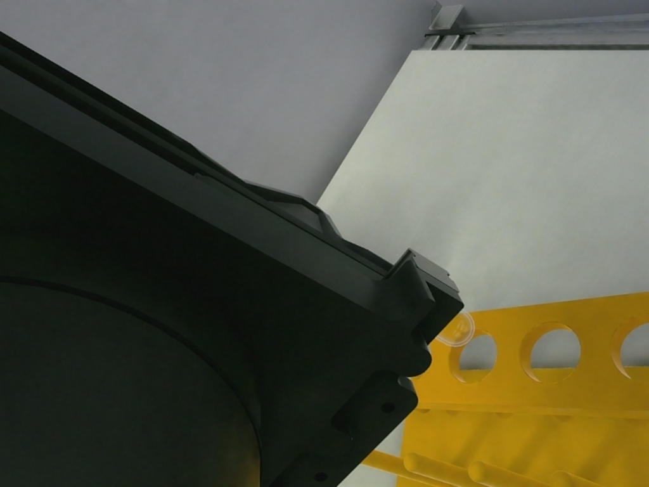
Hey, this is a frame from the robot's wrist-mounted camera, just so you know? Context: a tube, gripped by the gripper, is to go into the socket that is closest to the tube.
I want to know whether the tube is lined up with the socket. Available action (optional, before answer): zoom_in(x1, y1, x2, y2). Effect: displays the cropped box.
zoom_in(440, 260, 580, 400)
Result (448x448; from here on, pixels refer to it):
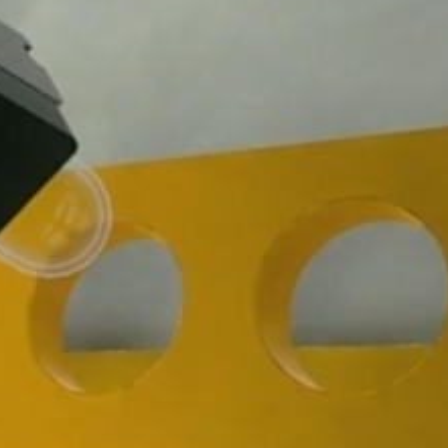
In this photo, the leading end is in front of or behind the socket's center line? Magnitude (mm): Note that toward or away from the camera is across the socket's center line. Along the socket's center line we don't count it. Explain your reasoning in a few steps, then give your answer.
Leading end at (91, 239), socket at (101, 304)
Gap along the axis ≈ 9.8 mm
Pushed straight in, it lands at (137, 265)
Its miss has a component of 12.8 px toward the viewer
Scale that way ≈ 6.67 px/mm
Offset = 12.8 / 6.67 = 1.9 mm
=> 1.9 mm in front
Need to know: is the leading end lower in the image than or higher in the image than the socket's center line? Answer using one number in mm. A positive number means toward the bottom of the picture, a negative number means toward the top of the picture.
-6.4
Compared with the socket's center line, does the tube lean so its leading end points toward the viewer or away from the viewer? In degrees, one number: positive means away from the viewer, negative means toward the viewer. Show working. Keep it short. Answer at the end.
Leading end at (91, 239)
10 mm back along its center line: (30, 204)
If it were straight, that would be at (42, 210)
The difference has a component of 13.9 px away from the viewer
At about 6.55 px/mm, that's 13.9 / 6.55 = 2.1 mm
Its back end leans asin(2.1 / 10) = 12° that way, so its leading end points toward the viewer
=> -12
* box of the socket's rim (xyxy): [27, 219, 180, 392]
